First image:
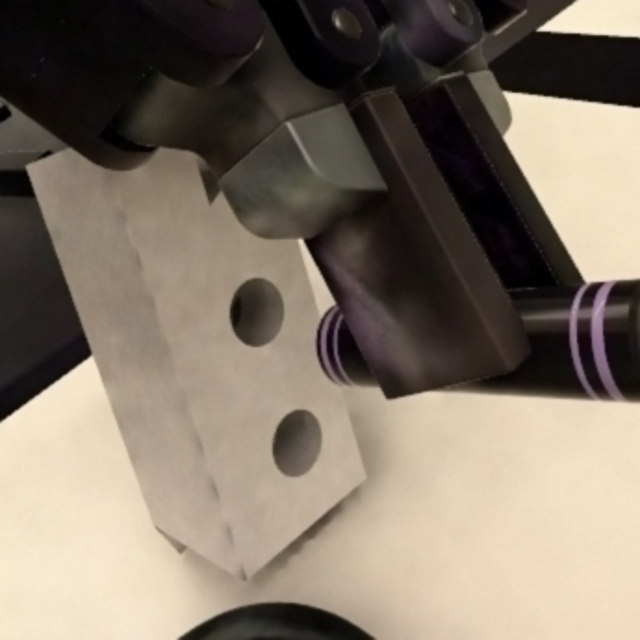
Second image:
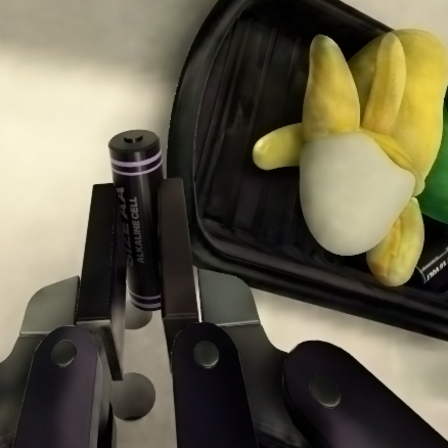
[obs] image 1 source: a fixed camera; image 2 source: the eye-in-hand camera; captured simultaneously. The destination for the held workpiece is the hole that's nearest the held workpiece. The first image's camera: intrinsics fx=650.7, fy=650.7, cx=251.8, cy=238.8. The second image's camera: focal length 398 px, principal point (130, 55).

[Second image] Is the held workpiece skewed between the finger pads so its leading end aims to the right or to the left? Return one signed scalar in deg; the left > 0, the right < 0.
0
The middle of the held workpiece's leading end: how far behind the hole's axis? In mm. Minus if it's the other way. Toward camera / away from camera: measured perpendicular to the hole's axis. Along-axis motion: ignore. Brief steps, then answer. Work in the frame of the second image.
The second image: leading end at (152, 292), hole at (131, 395)
The first image: leading end at (343, 344), hole at (257, 312)
Let g be the gap along the axis, d the offset away from the second image's camera, and s the offset to the right in the second image
s ≈ 8.4 mm
In the second image it looks 22.4 mm out along the axis: 0.67 g + 0.74 d - 0.03 s = 22.4
In the first image it looks 4.4 mm across the axis (down is positive): 0.87 d + 0.49 s = 4.4
Solving: g = 33.4 mm, d = 0.3 mm
So: +0.3
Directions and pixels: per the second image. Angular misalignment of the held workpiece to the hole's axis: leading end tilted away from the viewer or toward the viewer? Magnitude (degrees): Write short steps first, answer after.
If it were straight, the held workpiece would be seen about 52° from end-on
It's seen about 47° from end-on
Its tail end leans 52 - 47 = 5° toward the viewer, so its leading end points away from the viewer
So: Away, 5 degrees
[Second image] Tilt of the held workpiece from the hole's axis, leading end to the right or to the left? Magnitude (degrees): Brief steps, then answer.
Leading end at (152, 292)
50 mm back along its center line: (132, 136)
If it were straight, that would be at (141, 130)
The difference has a component of 10.0 px to the left
At about 3.63 px/mm, that's 10.0 / 3.63 = 2.8 mm
Its tail end leans asin(2.8 / 50) = 3° that way, so its leading end points to the right
So: Right, 3 degrees
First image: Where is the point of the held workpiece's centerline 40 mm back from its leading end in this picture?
(579, 341)
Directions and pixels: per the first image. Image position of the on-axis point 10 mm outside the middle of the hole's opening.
(287, 314)
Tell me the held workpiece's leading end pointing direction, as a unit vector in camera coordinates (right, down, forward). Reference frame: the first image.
[-0.62, 0.13, 0.77]
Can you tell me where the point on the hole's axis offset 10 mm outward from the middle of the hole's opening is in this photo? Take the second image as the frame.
(128, 366)
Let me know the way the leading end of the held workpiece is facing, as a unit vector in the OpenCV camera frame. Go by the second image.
[0.12, 0.97, 0.21]
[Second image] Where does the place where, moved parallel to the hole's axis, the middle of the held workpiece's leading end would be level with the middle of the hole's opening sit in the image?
(158, 392)
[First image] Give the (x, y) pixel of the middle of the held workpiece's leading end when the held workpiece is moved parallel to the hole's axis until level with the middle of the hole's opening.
(229, 331)
